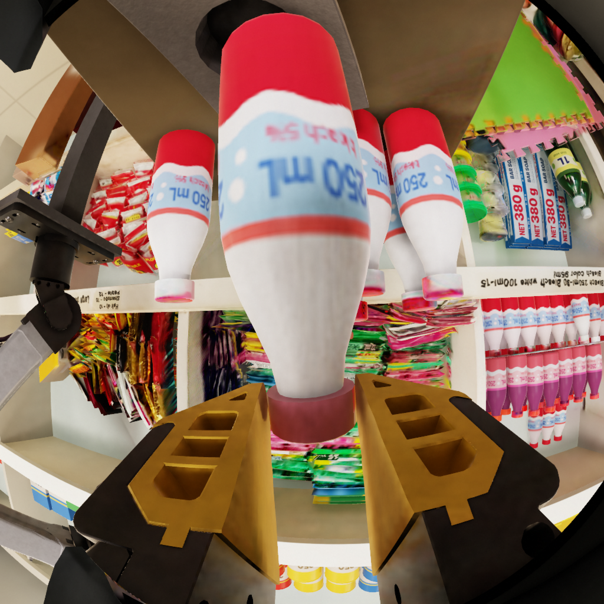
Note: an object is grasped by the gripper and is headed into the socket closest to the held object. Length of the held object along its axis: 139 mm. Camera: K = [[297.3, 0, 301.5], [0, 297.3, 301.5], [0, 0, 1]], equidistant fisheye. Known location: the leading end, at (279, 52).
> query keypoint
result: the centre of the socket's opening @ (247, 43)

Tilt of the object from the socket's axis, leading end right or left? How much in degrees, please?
7 degrees left
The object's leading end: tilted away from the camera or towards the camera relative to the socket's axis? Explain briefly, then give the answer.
Leading end at (279, 52)
50 mm back along its center line: (288, 149)
If it were straight, that would be at (274, 133)
The difference has a component of 17.6 px away from the camera
At about 2.09 px/mm, that's 17.6 / 2.09 = 8.4 mm
Its back end leans asin(8.4 / 50) = 10° that way, so its leading end points towards the camera
Answer: Towards
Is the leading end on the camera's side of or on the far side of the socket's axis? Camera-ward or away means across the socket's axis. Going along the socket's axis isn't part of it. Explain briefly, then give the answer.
Leading end at (279, 52), socket at (247, 43)
Gap along the axis ≈ 13.4 mm
Pushed straight in, it lands at (280, 38)
Its miss has a component of 8.0 px towards the camera
Scale that way ≈ 1.81 px/mm
Offset = 8.0 / 1.81 = 4.4 mm
Answer: Camera's side
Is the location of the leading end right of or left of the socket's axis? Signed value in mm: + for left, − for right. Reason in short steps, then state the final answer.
Leading end at (279, 52), socket at (247, 43)
Gap along the axis ≈ 13.4 mm
Pushed straight in, it lands at (280, 38)
Its miss has a component of 31.9 px right
Scale that way ≈ 2.3 px/mm
Offset = 31.9 / 2.3 = 13.9 mm
Answer: -13.9
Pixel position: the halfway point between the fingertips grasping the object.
(310, 387)
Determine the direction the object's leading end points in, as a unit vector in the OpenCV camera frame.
[-0.09, -1.00, 0.01]
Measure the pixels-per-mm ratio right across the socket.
2.3
